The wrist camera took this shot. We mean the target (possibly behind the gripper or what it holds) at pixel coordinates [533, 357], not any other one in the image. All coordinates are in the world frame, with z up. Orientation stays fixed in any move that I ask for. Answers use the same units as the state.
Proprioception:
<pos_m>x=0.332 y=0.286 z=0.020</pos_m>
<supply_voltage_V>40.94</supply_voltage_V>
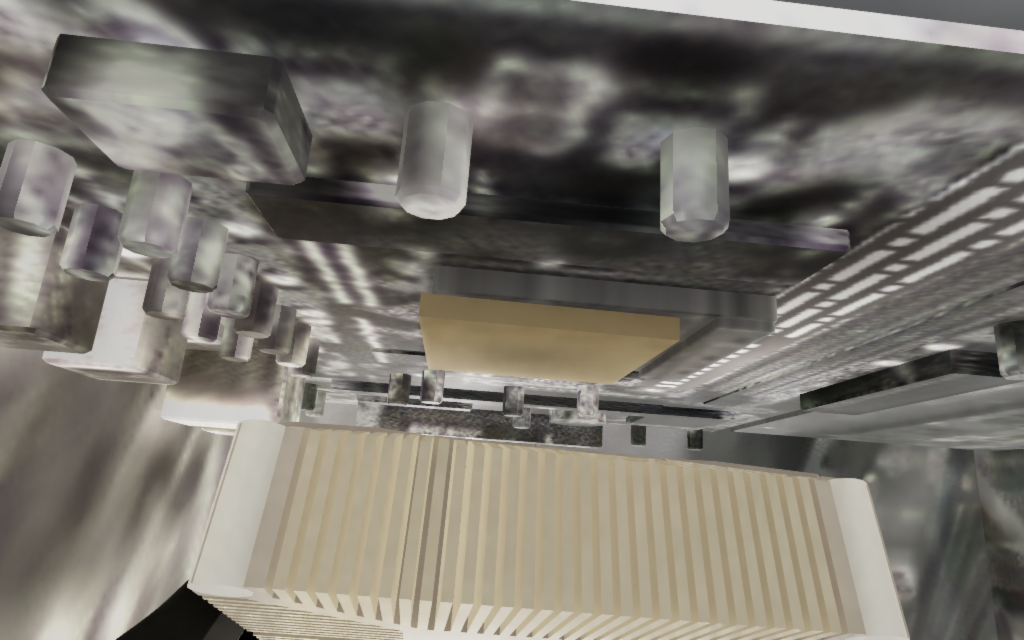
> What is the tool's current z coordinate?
0.020 m
